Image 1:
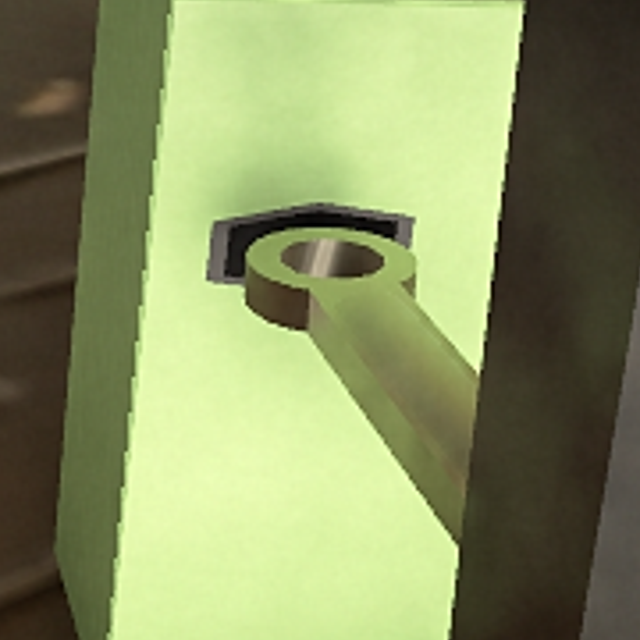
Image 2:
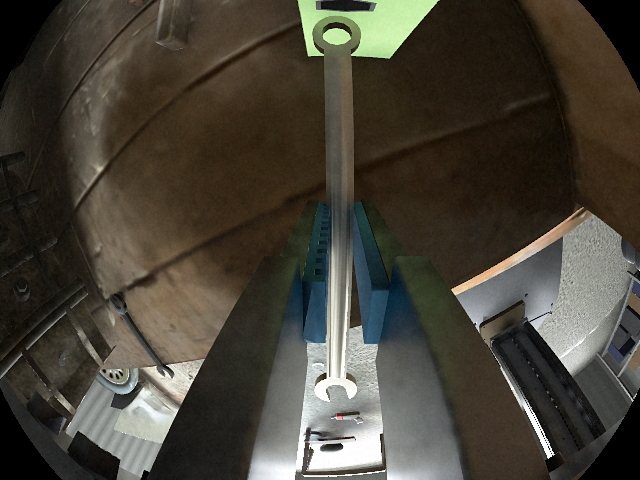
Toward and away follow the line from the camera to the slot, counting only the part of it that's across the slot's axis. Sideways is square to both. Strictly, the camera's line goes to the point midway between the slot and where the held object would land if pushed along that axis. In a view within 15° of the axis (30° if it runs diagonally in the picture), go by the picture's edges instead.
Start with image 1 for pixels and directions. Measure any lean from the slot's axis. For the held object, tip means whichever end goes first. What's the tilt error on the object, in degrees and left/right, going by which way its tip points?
3° left

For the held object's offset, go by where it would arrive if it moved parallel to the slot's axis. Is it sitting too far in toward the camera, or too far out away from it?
Too far in toward the camera

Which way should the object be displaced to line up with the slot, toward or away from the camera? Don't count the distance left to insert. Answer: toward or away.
away

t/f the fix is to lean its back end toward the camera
false

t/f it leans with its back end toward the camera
true
